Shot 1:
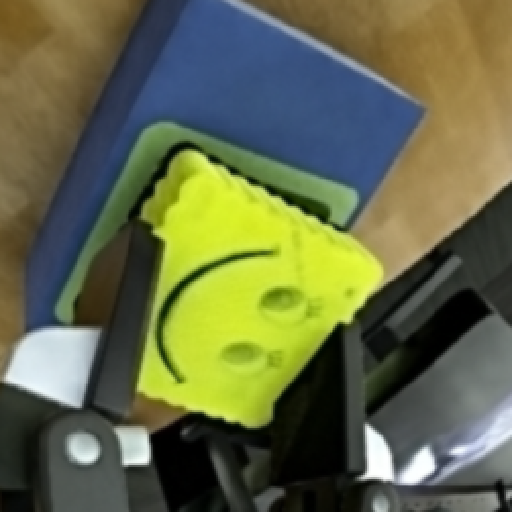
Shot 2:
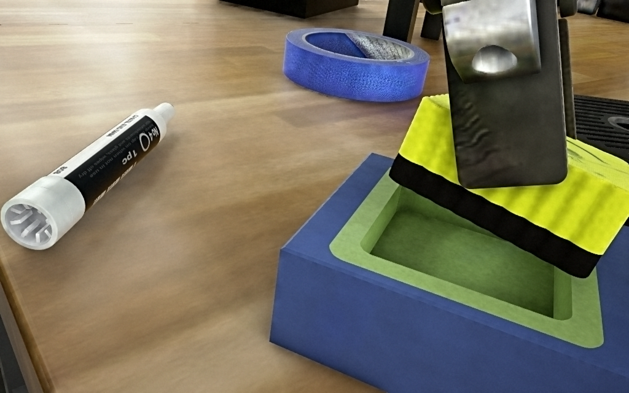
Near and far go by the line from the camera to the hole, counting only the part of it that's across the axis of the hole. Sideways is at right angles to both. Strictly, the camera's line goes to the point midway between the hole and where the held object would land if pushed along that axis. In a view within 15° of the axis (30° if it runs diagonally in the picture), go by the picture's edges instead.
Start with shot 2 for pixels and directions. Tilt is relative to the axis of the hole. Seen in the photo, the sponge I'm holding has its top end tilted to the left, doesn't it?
No
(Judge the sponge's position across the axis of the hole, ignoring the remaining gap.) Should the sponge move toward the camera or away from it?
toward
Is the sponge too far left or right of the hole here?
right
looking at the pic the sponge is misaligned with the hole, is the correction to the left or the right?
to the left
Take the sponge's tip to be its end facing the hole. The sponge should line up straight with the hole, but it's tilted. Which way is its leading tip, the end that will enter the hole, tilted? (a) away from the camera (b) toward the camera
b
